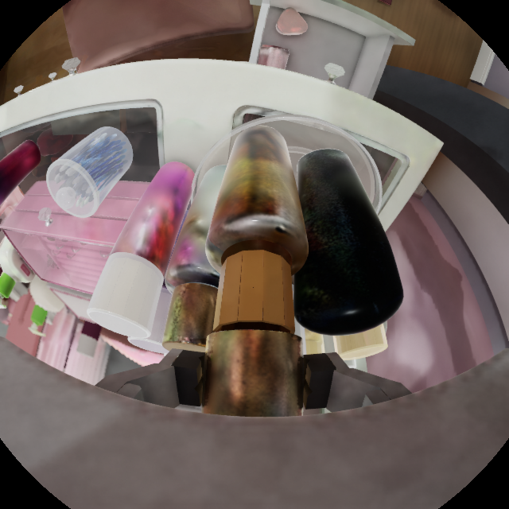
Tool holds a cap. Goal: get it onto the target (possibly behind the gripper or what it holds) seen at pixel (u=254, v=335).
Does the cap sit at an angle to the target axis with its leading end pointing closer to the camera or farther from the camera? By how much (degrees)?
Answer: closer, 5°
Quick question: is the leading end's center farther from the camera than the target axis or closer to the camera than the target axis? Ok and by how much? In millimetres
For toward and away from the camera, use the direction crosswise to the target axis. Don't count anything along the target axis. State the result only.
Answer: farther, 1.5 mm
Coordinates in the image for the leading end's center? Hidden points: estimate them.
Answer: (254, 341)
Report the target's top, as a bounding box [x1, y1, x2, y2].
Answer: [213, 320, 294, 345]
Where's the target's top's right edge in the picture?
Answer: (295, 335)
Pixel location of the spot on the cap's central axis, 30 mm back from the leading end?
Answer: (252, 411)
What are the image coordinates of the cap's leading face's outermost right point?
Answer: (301, 341)
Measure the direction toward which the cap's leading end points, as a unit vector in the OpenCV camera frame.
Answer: [0.03, -0.82, 0.57]
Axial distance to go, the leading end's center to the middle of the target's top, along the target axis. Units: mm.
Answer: 2.1 mm
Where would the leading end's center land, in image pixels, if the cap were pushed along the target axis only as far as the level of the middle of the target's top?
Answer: (254, 336)
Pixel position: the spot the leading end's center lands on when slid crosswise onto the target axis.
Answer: (254, 340)
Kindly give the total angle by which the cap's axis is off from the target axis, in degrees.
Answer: 5°
